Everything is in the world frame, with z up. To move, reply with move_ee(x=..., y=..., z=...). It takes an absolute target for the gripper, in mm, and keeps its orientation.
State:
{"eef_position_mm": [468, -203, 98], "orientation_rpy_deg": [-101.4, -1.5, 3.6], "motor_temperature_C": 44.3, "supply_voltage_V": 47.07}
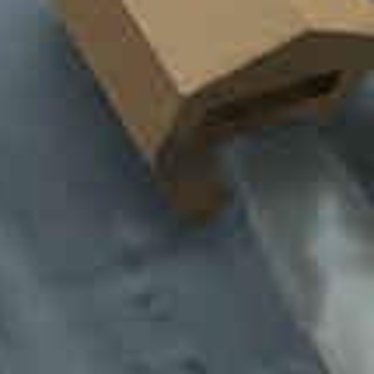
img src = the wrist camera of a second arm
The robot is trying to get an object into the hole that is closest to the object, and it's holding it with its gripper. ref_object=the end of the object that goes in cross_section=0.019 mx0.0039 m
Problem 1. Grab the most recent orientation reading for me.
[-101.4, -1.5, 3.6]
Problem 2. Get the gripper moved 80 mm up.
move_ee(x=468, y=-203, z=178)
